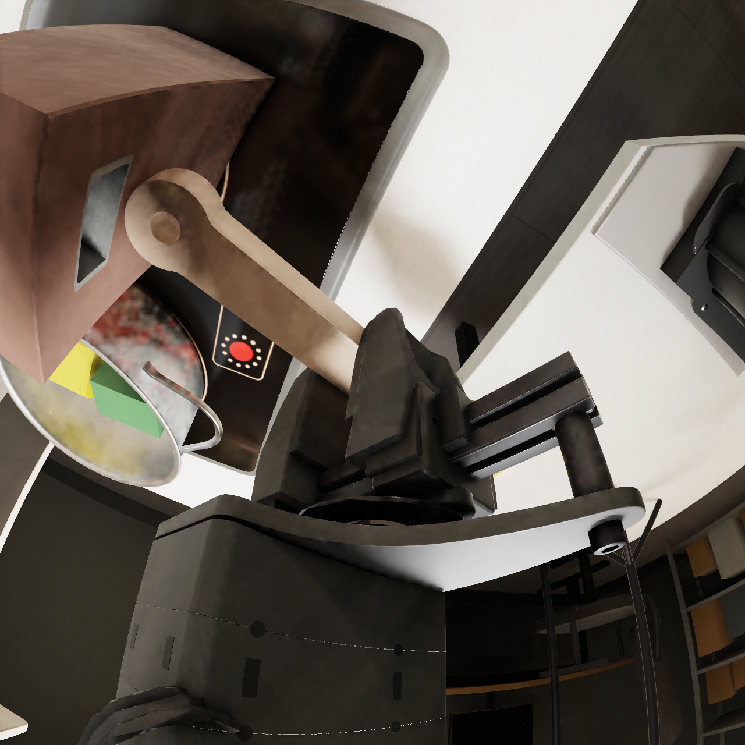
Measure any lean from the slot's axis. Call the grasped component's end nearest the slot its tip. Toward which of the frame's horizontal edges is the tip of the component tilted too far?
Toward the top edge

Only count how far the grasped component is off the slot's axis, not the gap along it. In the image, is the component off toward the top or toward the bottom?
Top

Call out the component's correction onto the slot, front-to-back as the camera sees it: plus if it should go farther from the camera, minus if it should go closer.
-7.1 mm

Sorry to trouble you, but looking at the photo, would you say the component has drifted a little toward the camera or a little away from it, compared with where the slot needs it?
away

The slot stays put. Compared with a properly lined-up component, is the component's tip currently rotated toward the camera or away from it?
The tip is rotated 10° toward the camera.

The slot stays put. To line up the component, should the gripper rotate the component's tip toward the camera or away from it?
Rotate the tip 10° away from the camera.
